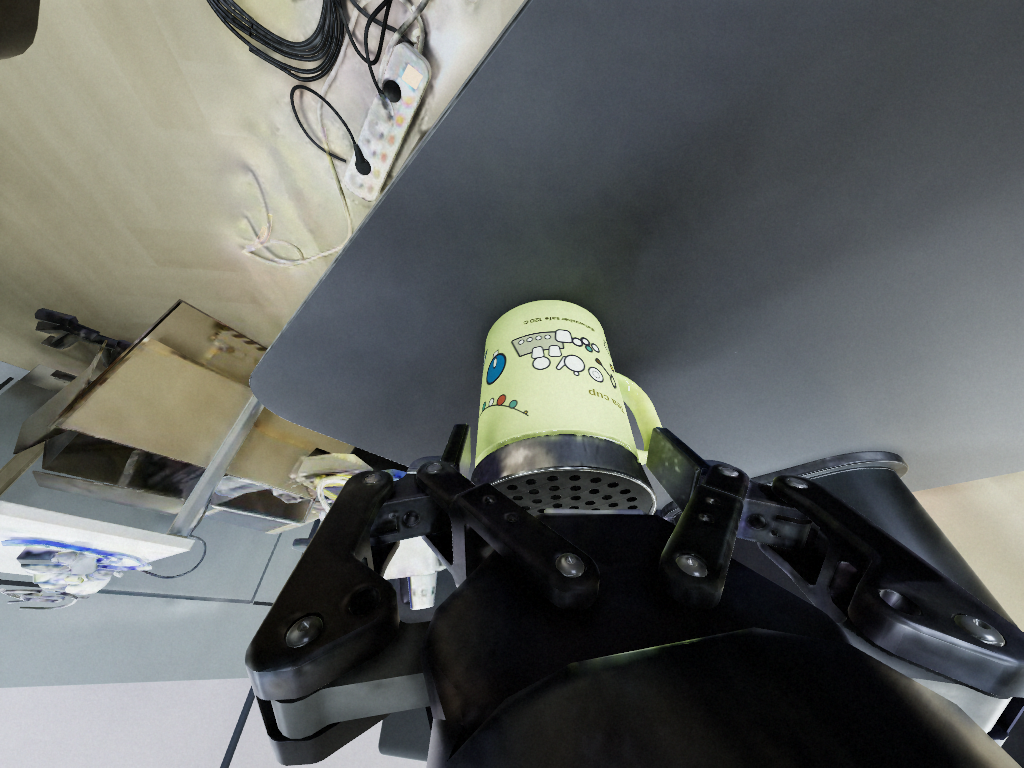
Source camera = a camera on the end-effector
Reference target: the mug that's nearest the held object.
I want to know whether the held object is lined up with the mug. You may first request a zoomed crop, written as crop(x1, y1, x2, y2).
crop(290, 280, 640, 630)
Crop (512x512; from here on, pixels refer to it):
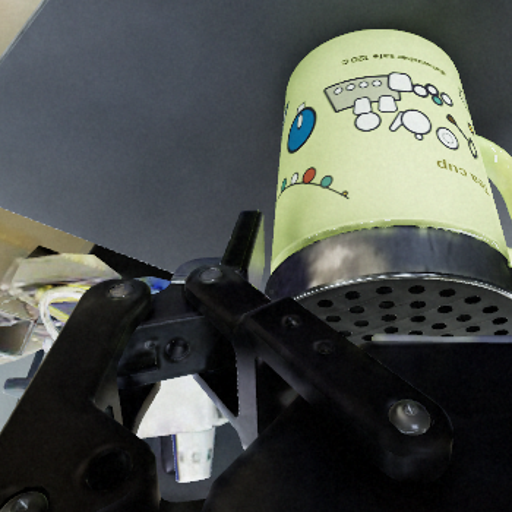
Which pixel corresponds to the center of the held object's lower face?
(388, 294)
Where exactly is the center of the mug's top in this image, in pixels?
(389, 282)
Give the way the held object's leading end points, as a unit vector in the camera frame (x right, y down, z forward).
[-0.01, -0.72, 0.70]
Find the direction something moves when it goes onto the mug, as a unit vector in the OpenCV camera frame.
[0.00, -0.77, 0.64]
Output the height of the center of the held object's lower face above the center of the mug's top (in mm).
6.3 mm
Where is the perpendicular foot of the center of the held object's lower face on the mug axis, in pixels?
(390, 298)
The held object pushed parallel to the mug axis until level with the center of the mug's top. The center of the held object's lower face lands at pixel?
(386, 277)
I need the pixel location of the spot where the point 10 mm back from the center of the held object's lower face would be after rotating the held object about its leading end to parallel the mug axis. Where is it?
(390, 323)
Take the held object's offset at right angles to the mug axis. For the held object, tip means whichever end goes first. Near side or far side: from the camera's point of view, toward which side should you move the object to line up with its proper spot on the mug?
Far side
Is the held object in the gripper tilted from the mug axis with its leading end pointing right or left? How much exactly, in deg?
left, 1.0°
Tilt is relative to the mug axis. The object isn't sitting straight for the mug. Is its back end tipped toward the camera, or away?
Toward
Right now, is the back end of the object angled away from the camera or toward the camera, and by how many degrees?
Toward the camera, 4.5 degrees
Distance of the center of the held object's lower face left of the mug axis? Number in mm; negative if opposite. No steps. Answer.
+0.8
